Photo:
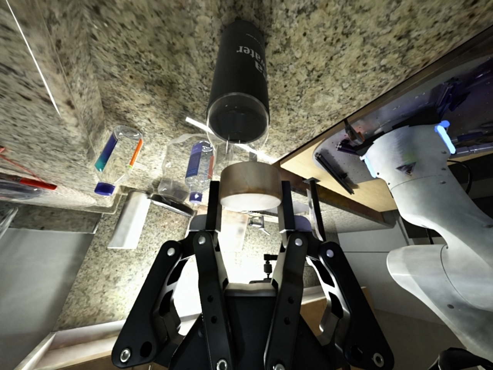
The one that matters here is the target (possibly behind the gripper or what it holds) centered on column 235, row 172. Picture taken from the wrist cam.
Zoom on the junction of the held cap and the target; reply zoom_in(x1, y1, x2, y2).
zoom_in(150, 100, 320, 270)
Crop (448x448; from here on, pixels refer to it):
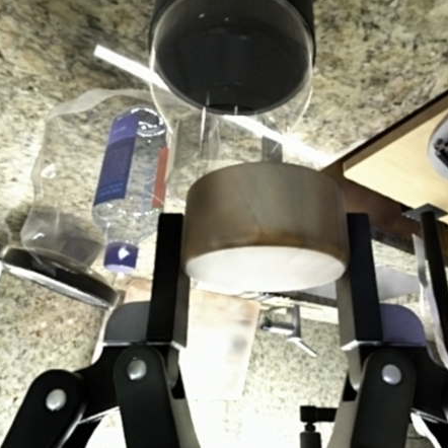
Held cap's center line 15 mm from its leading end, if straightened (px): x=264, y=246
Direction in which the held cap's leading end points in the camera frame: [0.01, -0.92, 0.40]
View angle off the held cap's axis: 63.2 degrees
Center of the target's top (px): x=225, y=190

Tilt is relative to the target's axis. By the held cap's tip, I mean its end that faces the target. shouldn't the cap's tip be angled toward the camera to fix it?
no

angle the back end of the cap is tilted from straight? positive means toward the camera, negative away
-1.6°
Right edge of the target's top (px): x=284, y=192

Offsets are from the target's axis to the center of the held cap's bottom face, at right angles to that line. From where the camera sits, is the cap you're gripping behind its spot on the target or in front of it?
In front

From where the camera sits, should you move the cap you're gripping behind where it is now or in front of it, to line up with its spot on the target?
Behind
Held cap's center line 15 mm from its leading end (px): x=264, y=247
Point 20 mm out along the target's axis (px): x=222, y=240
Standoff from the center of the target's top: 12 mm
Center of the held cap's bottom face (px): x=264, y=202
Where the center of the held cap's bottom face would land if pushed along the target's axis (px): x=264, y=170
